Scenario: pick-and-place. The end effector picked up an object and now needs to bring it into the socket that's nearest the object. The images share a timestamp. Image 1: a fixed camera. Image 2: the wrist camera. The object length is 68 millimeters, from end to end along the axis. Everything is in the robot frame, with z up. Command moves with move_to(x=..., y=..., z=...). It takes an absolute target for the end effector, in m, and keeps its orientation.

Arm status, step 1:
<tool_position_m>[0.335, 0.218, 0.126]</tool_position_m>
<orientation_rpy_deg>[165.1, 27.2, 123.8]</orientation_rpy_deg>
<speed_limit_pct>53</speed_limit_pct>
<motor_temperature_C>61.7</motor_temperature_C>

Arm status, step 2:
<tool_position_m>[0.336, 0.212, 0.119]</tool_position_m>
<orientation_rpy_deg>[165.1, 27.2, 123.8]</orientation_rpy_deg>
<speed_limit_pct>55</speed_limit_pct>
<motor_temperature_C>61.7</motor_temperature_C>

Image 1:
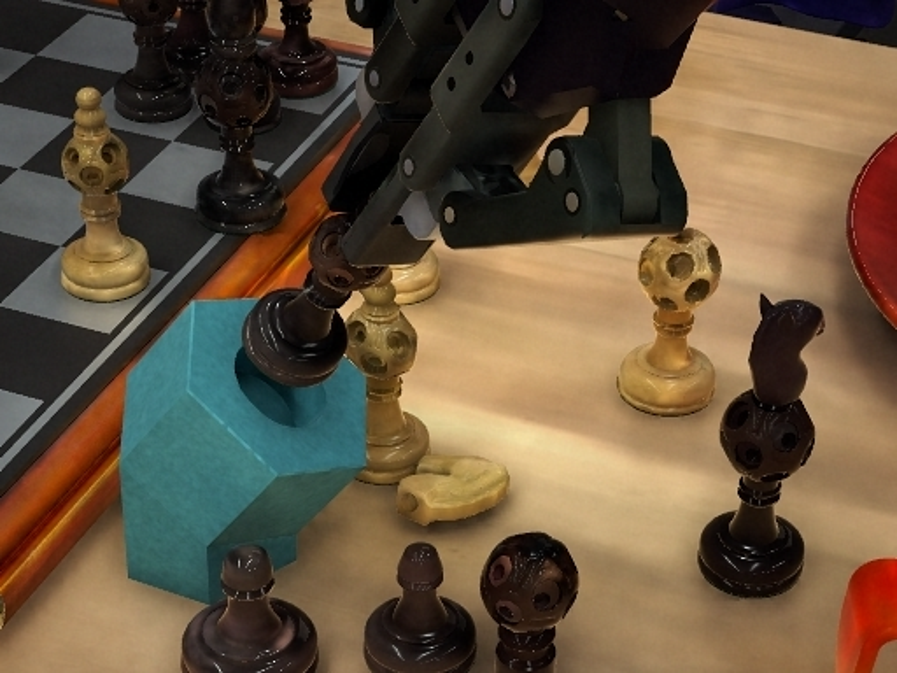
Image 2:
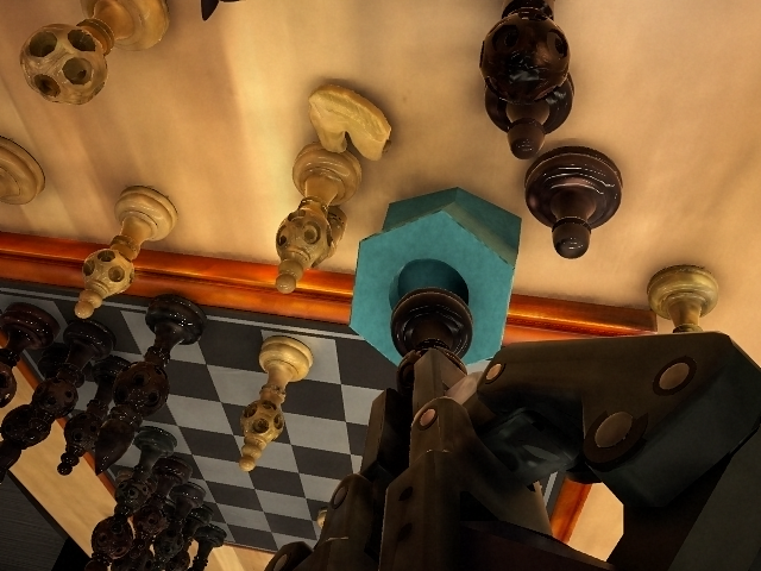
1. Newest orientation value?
[165.1, 27.2, 123.8]
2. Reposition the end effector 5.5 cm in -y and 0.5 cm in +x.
move_to(x=0.341, y=0.157, z=0.119)
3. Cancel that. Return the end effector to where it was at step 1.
move_to(x=0.335, y=0.218, z=0.126)
